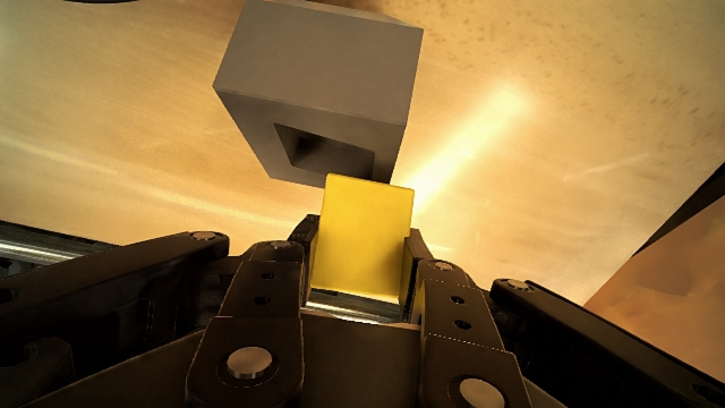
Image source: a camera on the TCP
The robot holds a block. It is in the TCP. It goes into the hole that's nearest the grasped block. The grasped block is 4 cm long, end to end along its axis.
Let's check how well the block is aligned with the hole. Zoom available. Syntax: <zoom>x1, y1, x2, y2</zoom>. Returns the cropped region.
<zoom>220, 40, 530, 350</zoom>
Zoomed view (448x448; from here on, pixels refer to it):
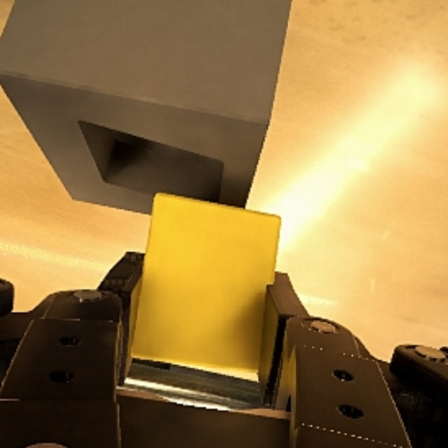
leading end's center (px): (218, 215)
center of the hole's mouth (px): (157, 172)
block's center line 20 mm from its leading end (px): (208, 286)
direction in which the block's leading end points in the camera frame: [0.15, -0.98, 0.15]
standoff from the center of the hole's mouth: 4.6 mm
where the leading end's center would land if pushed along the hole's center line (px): (221, 200)
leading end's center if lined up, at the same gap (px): (153, 188)
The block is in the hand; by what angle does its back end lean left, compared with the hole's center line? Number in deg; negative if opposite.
-4
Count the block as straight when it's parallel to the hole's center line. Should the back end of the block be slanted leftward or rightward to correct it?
It should be slanted leftward.
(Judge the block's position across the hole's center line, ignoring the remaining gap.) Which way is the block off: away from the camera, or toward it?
away
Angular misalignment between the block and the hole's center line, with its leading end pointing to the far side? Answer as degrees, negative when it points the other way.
-9
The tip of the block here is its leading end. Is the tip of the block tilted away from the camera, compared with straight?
No
